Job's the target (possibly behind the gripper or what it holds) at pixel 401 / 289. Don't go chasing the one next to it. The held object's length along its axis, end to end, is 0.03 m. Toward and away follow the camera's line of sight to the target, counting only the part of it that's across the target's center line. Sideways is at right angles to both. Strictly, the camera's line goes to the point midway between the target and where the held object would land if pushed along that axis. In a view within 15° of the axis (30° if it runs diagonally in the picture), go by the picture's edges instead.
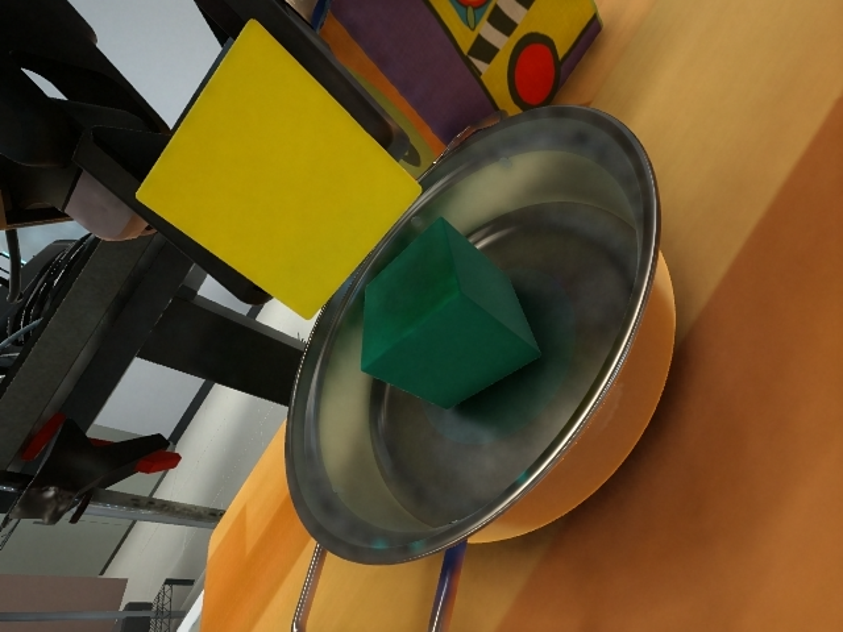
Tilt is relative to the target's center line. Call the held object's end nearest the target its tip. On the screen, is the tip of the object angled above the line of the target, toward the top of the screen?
No
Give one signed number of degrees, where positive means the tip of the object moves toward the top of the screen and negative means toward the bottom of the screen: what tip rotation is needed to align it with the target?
6
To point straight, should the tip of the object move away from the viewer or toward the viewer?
away
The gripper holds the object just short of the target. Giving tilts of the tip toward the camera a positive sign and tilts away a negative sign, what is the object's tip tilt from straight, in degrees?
+12°
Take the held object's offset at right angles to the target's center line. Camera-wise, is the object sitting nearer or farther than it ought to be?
nearer
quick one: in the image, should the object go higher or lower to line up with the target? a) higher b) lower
b
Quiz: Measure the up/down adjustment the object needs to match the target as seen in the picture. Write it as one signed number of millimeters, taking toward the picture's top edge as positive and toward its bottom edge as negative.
-3.6 mm
